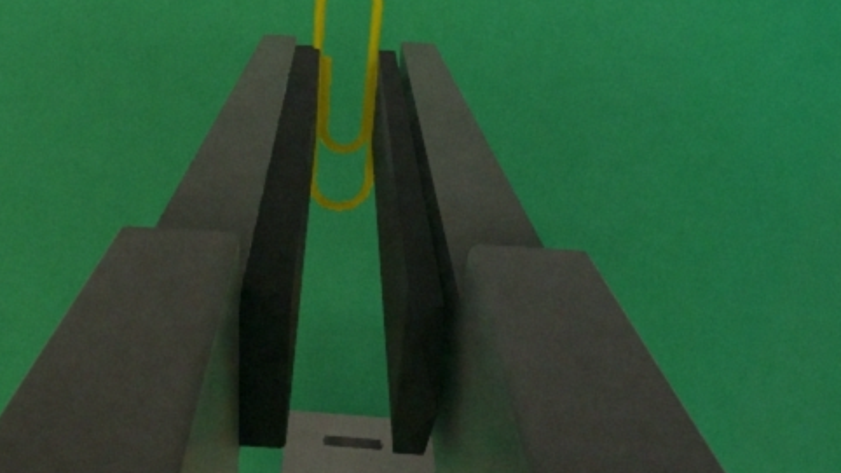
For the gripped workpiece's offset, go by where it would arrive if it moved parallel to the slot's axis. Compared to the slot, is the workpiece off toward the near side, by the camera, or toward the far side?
Toward the far side, 1.3 mm.
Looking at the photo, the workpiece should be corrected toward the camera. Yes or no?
Yes
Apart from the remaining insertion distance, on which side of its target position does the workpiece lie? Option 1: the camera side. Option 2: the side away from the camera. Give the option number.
2
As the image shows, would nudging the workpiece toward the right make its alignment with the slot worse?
No
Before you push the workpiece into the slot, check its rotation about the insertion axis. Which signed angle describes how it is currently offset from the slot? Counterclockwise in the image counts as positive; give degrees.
+3°
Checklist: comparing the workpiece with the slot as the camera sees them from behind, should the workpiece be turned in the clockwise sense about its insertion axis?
Yes
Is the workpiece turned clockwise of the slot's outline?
No.
